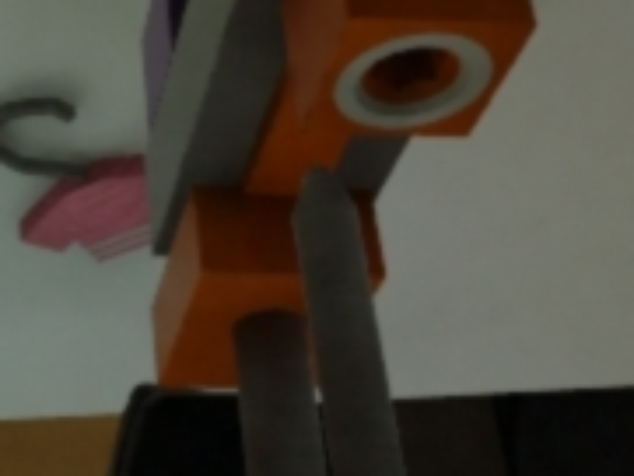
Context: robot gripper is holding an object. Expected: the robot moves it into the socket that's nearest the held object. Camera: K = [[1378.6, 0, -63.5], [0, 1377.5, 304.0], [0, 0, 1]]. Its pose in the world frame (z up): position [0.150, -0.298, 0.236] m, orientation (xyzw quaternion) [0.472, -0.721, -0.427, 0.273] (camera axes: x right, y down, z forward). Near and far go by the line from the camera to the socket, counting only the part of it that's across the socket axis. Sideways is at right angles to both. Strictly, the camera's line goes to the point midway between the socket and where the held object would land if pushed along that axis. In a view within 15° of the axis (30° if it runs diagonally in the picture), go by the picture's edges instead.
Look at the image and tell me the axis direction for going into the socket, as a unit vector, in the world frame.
[0.00, 0.00, -1.00]

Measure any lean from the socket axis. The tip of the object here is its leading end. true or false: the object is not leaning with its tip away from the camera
true

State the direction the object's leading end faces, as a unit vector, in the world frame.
[0.07, 0.01, -1.00]

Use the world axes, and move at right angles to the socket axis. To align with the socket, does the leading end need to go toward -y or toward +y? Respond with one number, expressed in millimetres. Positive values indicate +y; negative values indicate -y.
-10.0

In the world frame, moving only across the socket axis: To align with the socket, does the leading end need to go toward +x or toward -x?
-x
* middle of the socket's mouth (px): [412, 83]
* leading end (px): [316, 168]
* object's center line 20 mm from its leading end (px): [348, 358]
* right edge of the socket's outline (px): [466, 71]
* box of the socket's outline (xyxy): [358, 50, 466, 113]
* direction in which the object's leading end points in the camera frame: [-0.03, -0.90, 0.44]
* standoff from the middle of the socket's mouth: 9.4 mm
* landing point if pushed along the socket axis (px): [304, 90]
